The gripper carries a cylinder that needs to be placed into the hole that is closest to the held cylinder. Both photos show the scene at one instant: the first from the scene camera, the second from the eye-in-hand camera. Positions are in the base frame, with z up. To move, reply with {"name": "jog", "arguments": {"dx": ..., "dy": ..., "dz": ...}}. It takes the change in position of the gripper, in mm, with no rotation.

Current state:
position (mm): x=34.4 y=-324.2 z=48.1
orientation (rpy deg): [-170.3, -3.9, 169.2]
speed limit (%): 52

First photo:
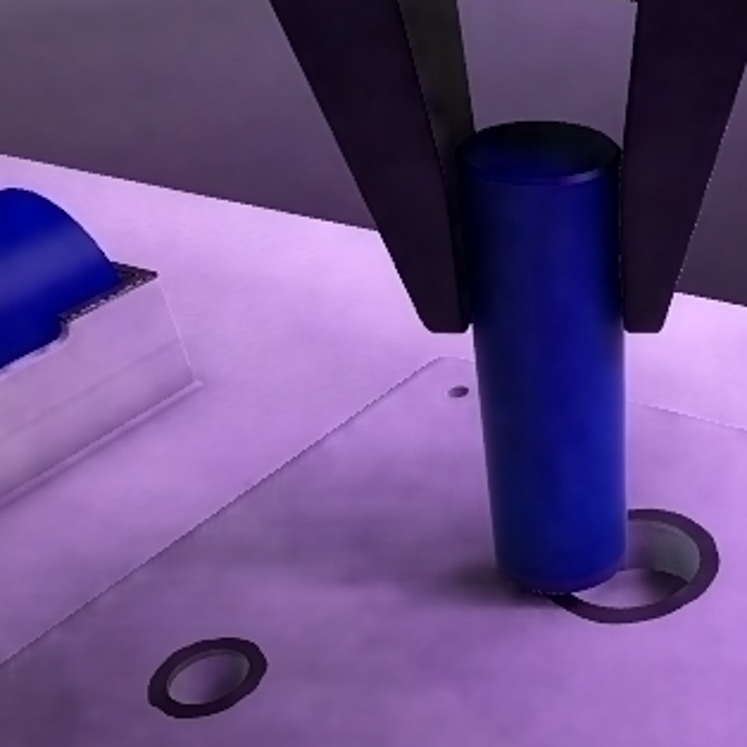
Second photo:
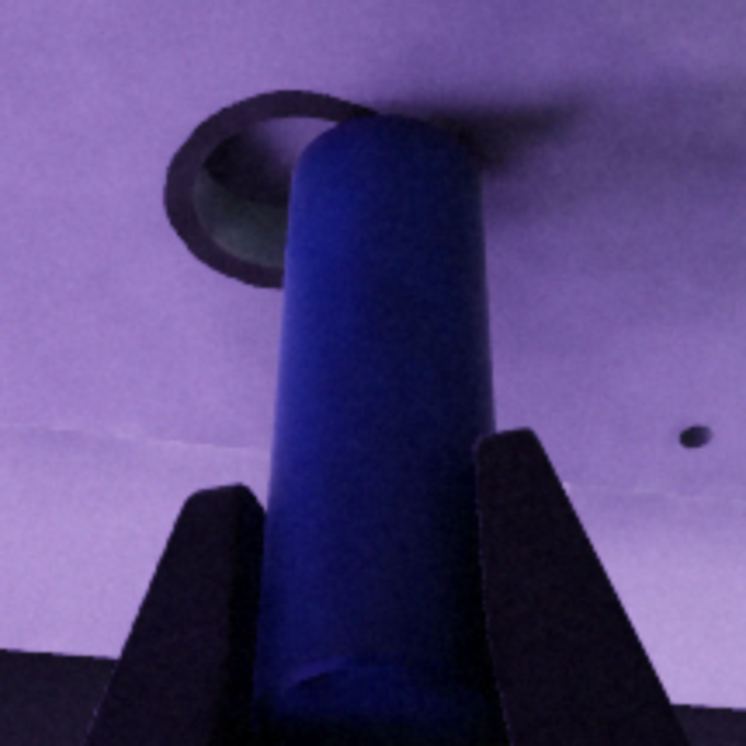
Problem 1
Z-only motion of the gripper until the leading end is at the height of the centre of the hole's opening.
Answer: {"name": "jog", "arguments": {"dx": 0.0, "dy": 0.0, "dz": -1.9}}

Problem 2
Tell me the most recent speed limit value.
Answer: 52%
